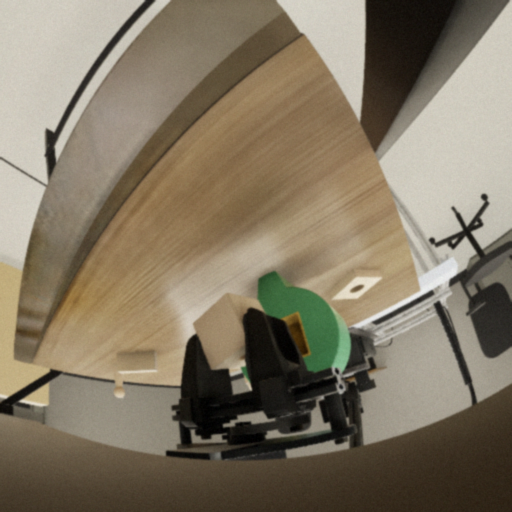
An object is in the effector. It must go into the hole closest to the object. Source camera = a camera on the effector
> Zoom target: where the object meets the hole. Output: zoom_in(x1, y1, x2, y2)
zoom_in(210, 250, 340, 380)
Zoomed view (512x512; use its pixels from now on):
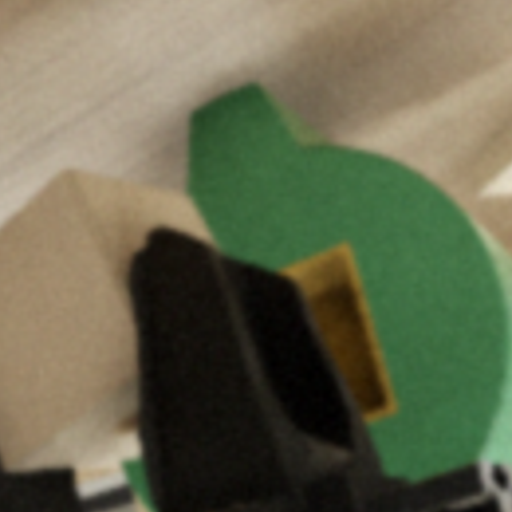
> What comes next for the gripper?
Tilt the object's rear end 9° toward the top of the picture, pivoting on its leading end. Turn it 13° clockwise, as seen from its rear end. Move the object 1.8 mm toward the top of the picture and 1.4 mm to the near side. Then slide it straight in.
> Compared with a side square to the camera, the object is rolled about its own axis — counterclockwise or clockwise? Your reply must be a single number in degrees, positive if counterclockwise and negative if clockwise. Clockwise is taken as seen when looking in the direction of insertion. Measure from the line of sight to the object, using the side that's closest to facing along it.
34
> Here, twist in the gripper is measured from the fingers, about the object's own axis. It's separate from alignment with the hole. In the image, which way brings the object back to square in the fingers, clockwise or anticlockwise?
clockwise
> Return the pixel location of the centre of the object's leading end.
(163,330)
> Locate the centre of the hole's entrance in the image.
(287,357)
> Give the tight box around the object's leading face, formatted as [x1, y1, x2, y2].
[61, 195, 284, 460]
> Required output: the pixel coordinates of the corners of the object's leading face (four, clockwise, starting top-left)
(61,303), (192,195), (284,357), (135,460)
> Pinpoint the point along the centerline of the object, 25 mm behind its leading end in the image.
(54,325)
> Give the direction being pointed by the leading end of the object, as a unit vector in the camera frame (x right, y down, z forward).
[0.57, 0.26, 0.78]
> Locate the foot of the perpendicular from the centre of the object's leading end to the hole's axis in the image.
(174,321)
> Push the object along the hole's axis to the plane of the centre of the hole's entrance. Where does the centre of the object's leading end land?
(278,364)
